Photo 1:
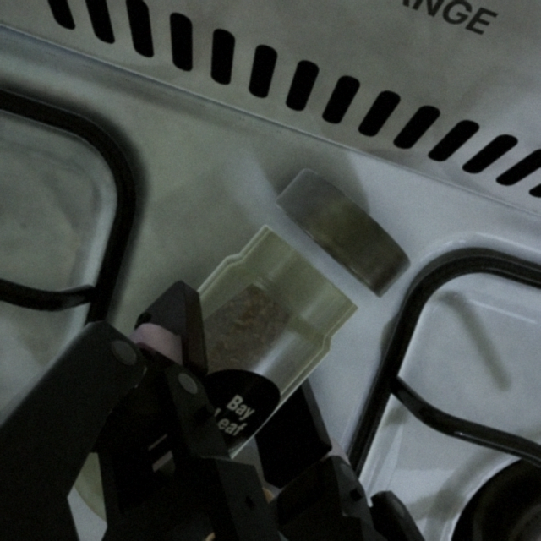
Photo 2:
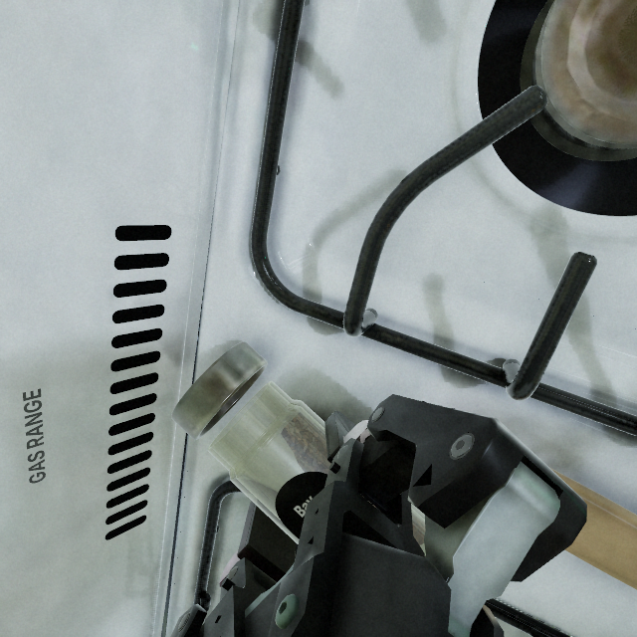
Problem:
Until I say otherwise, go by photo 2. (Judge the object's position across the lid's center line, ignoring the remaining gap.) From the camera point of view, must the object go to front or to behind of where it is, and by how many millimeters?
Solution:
To behind, 2 mm

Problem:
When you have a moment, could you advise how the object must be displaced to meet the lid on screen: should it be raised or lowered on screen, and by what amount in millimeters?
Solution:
Raised, 2 mm

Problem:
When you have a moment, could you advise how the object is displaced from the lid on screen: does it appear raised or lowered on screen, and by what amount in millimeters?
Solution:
Lowered, 2 mm
